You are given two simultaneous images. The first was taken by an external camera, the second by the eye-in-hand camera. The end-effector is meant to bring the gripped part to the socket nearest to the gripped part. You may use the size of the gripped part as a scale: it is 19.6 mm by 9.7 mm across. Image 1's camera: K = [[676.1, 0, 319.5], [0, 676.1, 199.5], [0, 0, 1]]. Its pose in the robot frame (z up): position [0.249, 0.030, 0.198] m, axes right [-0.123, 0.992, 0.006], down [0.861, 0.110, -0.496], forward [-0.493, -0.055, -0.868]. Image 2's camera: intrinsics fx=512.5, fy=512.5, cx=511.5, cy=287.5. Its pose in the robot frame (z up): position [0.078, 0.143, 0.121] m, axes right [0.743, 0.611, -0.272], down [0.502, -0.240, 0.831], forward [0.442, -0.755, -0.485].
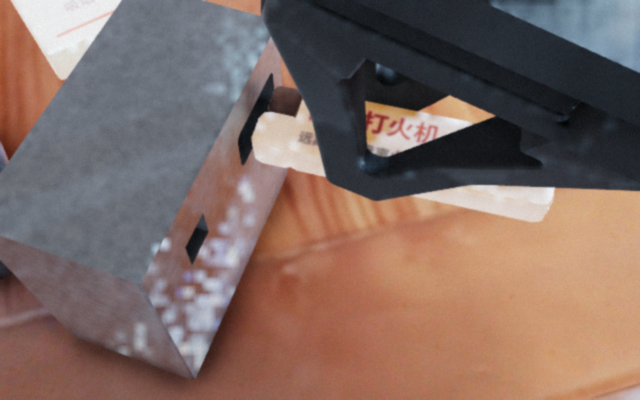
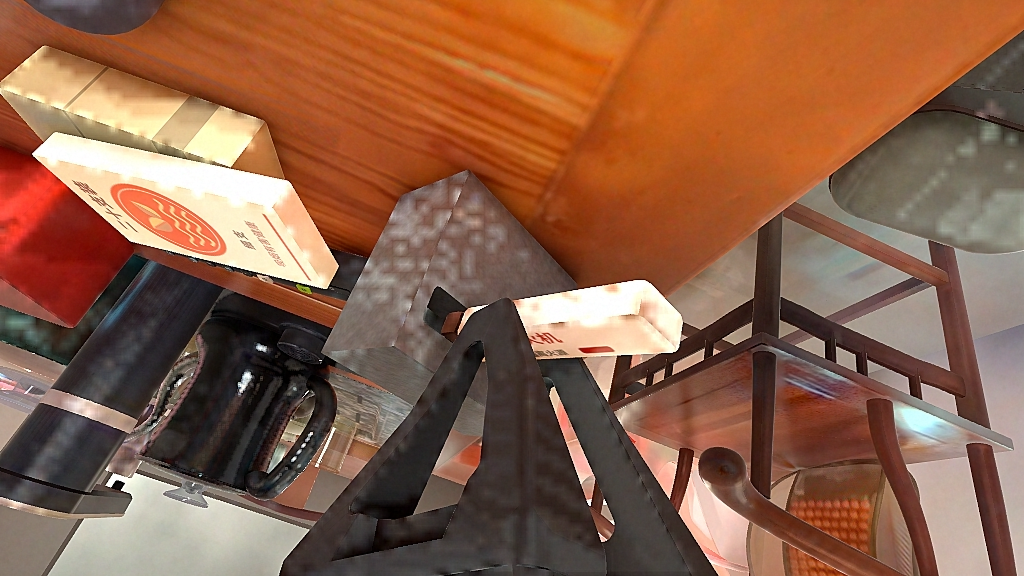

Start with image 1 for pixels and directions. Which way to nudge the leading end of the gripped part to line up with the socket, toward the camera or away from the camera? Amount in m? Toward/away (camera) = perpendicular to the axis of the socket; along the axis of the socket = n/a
0.0057 m away

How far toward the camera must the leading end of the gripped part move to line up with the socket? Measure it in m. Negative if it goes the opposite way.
-0.0057

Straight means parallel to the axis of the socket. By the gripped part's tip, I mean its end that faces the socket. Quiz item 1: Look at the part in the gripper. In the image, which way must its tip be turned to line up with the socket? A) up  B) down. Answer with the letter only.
A

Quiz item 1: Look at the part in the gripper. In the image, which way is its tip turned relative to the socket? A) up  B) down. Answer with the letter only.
B

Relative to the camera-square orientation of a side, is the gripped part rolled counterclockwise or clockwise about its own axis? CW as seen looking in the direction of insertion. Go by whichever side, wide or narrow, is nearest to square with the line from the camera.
clockwise

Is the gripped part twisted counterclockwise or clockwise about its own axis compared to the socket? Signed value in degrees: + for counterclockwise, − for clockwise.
1.3

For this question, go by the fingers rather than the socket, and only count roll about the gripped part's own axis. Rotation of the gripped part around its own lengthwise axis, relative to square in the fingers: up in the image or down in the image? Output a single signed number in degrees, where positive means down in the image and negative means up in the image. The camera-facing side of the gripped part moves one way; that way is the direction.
1.4
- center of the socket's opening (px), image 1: (257,119)
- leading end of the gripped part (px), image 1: (261,121)
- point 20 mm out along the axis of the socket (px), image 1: (328,140)
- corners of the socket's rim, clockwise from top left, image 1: (272,69), (275,102), (242,169), (237,139)
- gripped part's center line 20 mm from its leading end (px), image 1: (337,137)
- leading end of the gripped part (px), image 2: (462,337)
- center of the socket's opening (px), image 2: (453,320)
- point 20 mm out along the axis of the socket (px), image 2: (498,315)
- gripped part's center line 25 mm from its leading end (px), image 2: (516,331)
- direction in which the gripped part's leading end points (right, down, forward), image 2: [-0.70, 0.13, 0.70]
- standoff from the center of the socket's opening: 0.0030 m
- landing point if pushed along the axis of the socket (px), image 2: (455,337)
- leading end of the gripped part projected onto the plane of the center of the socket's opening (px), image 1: (251,118)
